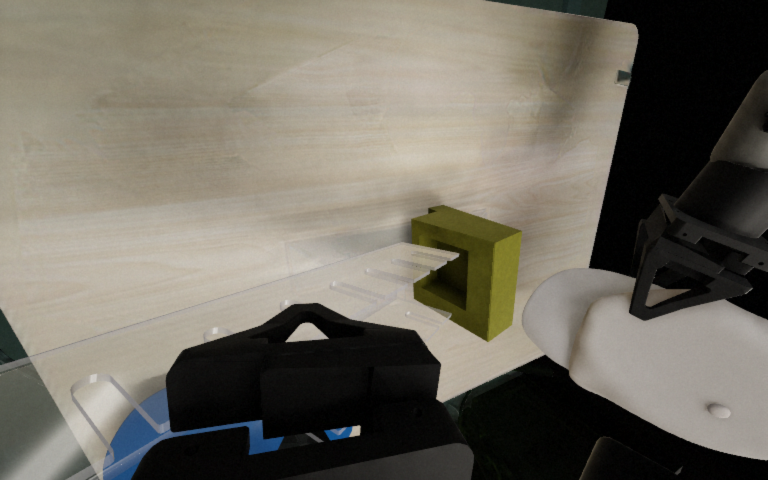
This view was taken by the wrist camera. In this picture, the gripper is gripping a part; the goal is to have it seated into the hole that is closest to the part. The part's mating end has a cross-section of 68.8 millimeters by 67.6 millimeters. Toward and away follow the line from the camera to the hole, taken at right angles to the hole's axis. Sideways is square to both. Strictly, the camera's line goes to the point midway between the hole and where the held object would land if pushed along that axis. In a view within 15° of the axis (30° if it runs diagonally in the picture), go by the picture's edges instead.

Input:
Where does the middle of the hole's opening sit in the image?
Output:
x=441, y=271
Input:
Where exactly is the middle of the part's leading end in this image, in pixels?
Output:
x=424, y=277
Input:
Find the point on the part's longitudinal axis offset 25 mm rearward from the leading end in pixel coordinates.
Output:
x=414, y=283
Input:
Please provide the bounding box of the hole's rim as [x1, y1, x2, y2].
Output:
[419, 234, 468, 311]
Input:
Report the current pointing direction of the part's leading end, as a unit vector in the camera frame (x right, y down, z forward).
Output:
[0.53, -0.14, 0.84]
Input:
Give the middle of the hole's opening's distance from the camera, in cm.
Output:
33.8 cm
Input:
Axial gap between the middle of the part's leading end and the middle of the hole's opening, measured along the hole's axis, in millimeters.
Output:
23.3 mm
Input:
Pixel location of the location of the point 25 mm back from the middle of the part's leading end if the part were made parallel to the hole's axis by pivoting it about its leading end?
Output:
x=407, y=285
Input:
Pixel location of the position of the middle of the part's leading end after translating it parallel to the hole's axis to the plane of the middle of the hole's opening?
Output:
x=439, y=270
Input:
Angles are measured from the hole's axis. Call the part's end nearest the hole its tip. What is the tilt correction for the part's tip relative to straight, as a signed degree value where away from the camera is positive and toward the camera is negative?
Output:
-23.9°
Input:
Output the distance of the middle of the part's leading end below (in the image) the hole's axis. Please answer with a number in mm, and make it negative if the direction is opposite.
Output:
-1.2
